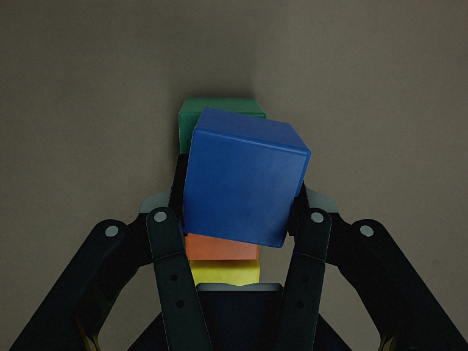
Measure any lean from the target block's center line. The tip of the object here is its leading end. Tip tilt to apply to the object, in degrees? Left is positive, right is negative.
+3°
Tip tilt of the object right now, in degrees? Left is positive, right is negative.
-3°
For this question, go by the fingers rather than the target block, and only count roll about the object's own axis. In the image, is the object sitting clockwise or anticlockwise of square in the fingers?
clockwise
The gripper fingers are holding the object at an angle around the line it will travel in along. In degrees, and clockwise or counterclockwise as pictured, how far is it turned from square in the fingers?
11 degrees, clockwise
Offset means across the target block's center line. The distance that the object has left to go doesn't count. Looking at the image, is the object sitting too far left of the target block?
No
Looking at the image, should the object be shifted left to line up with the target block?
Yes
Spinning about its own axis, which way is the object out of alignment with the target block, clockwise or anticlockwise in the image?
It's out clockwise.
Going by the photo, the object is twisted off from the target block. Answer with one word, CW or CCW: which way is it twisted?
CW
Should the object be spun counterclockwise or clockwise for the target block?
Counterclockwise
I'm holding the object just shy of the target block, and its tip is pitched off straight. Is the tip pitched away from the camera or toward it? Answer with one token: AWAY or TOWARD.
AWAY
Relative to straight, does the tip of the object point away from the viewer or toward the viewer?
away
